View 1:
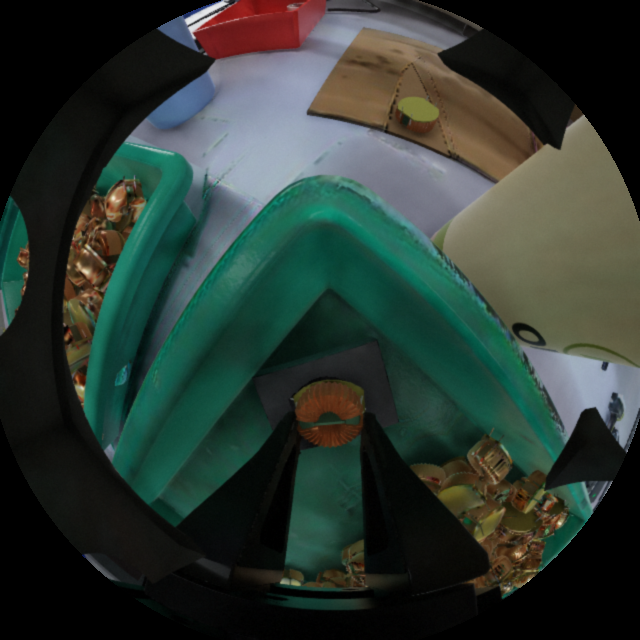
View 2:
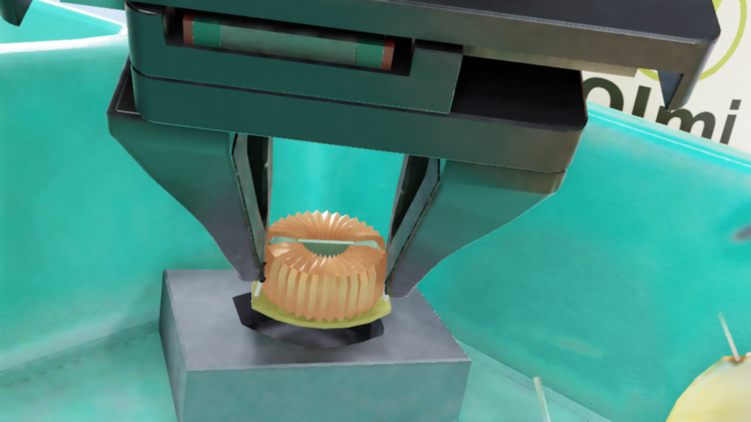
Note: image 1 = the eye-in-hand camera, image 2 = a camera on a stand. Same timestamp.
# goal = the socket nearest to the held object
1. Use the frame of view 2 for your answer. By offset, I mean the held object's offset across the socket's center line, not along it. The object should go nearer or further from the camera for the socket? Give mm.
Nearer, 2 mm.
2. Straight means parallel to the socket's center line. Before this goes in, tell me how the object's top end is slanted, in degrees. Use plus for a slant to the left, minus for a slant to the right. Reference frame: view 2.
+1.5°
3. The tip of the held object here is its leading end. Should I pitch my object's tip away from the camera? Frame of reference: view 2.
No.
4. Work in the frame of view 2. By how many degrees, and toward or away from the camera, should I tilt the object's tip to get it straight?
9.0 degrees, toward the camera.
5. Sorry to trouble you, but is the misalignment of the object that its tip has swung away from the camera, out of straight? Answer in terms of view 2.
Yes
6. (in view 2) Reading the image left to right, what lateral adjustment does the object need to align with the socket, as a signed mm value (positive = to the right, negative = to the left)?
-1 mm
